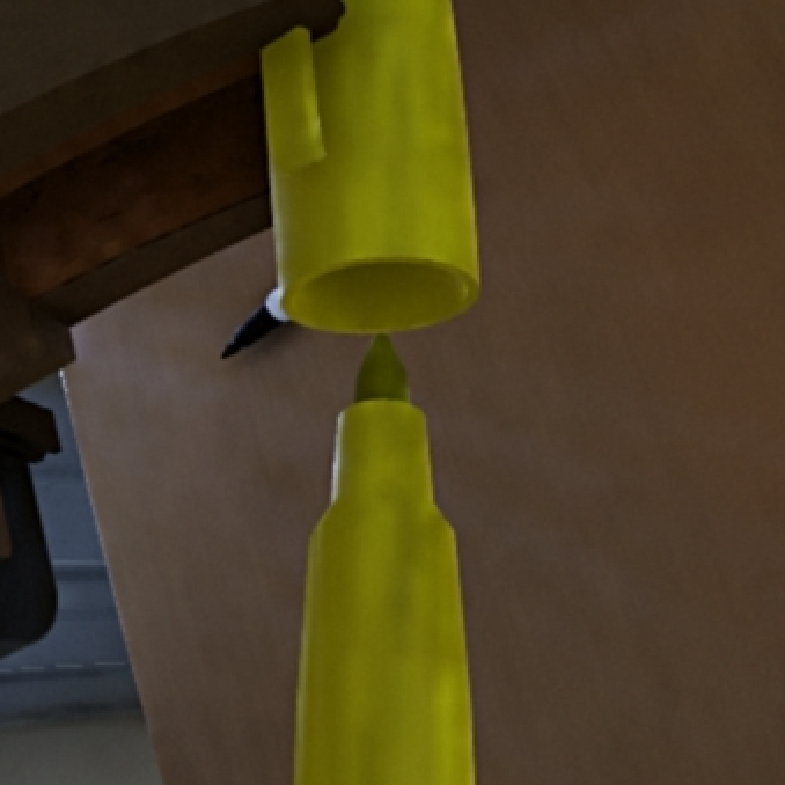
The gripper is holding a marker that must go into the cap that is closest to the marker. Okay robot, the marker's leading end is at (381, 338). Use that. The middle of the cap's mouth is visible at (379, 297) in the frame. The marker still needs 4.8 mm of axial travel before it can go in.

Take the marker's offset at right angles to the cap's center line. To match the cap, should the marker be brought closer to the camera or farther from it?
Farther

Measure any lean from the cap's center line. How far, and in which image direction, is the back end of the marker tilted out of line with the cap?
3° to the left

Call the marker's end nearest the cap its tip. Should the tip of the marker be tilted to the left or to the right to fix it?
The tip should be tilted to the left.

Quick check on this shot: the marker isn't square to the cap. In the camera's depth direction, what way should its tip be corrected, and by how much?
Toward the camera, 10°

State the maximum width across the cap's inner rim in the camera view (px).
175 px

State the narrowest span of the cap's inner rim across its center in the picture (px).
66 px

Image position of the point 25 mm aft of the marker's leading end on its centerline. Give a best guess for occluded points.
(384, 719)

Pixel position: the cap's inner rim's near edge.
(377, 262)

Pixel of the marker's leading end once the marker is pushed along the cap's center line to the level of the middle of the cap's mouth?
(376, 272)

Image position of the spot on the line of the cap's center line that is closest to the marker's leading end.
(384, 361)
